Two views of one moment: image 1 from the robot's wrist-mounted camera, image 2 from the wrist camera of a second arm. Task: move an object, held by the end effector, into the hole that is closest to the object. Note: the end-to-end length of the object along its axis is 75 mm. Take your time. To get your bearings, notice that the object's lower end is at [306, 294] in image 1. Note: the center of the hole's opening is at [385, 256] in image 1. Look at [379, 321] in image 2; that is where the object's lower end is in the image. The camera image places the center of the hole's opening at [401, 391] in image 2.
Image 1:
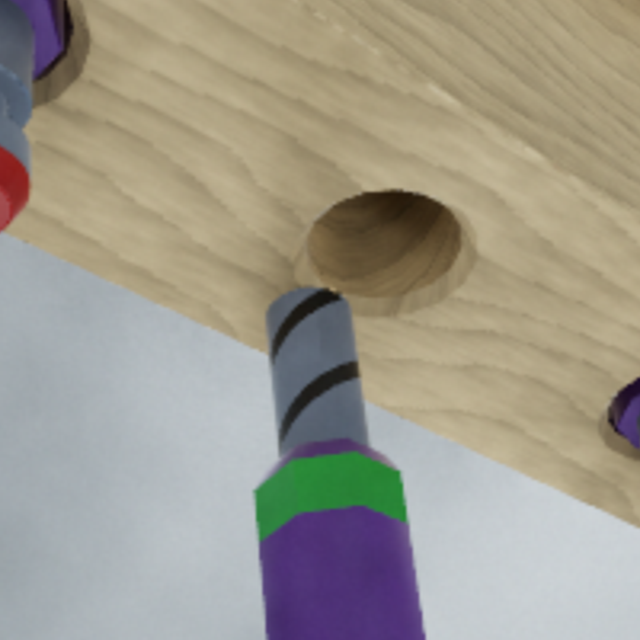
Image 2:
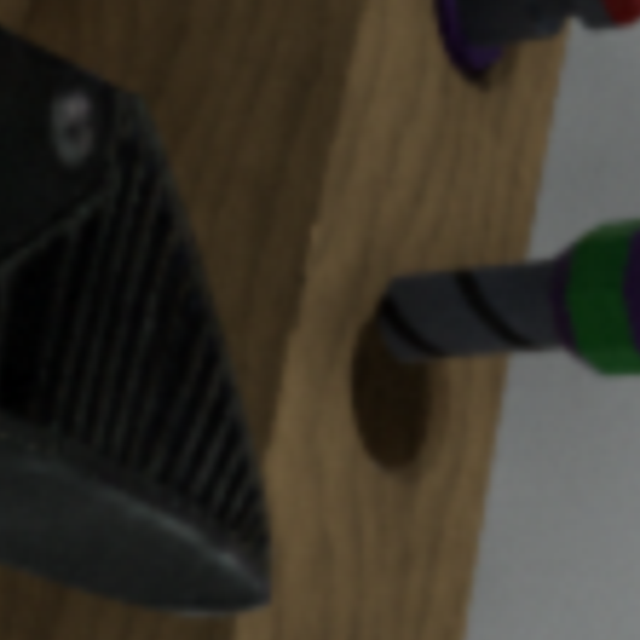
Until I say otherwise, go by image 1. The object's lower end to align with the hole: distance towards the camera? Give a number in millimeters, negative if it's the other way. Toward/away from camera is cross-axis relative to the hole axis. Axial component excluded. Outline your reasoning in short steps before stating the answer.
Image 1: leading end at [306, 294], hole at [385, 256]
Image 2: leading end at [379, 321], hole at [401, 391]
Let g be the gap along the axis, d the offset away from image 1's camera, and s the offset to the right in image 1
s ≈ -8.7 mm
In image 1 it looks 2.9 mm out along the axis: 0.74 g + 0.67 d + 0.02 s = 2.9
In image 2 it looks -1.6 mm out along the axis: 0.84 g - 0.51 d + 0.17 s = -1.6
Solving: g = 1.6 mm, d = 2.8 mm
Answer: 2.8
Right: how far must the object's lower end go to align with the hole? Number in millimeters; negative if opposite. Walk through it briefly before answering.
Leading end at [306, 294], hole at [385, 256]
Gap along the axis ≈ 1.5 mm
Pushed straight in, it lands at [305, 283]
Its miss has a component of 83.3 px left
Scale that way ≈ 9.57 px/mm
Offset = 83.3 / 9.57 = 8.7 mm
Answer: 8.7
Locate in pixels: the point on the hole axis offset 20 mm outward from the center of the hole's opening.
[406, 408]
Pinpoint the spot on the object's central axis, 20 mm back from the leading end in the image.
[324, 447]
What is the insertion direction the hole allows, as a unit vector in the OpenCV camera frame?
[-0.14, -0.81, 0.57]
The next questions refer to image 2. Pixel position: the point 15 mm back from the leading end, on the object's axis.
[505, 308]
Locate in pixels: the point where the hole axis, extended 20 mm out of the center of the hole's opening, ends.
[567, 375]
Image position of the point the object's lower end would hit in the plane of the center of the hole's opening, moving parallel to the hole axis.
[367, 322]
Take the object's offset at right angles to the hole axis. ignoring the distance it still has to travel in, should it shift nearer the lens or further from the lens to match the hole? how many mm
further from the lens, 5.4 mm
